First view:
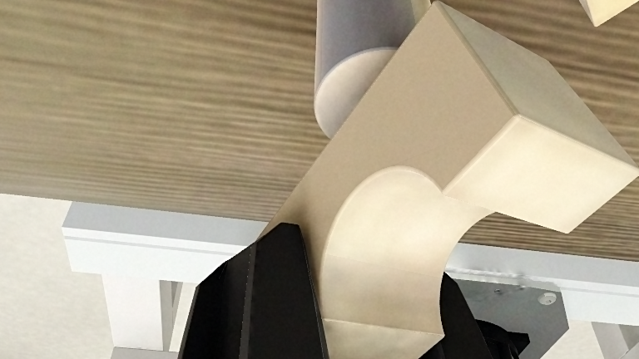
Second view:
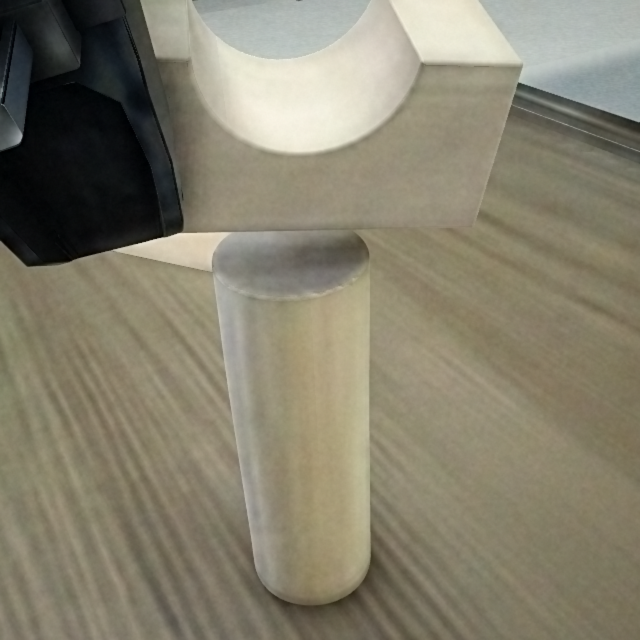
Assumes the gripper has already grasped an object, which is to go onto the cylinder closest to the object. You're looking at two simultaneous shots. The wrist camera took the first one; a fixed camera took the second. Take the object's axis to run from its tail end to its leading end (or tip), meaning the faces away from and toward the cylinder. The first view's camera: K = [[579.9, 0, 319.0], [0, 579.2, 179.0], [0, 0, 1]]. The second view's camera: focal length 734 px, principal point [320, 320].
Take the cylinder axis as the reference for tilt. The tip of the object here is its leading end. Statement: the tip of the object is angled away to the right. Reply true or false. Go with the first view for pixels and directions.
false

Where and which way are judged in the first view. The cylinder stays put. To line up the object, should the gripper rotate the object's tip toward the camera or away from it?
Rotate the tip 2.8° away from the camera.

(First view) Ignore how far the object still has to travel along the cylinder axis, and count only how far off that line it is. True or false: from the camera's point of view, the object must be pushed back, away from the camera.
False

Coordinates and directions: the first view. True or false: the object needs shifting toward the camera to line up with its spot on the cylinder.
True

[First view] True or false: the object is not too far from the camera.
False
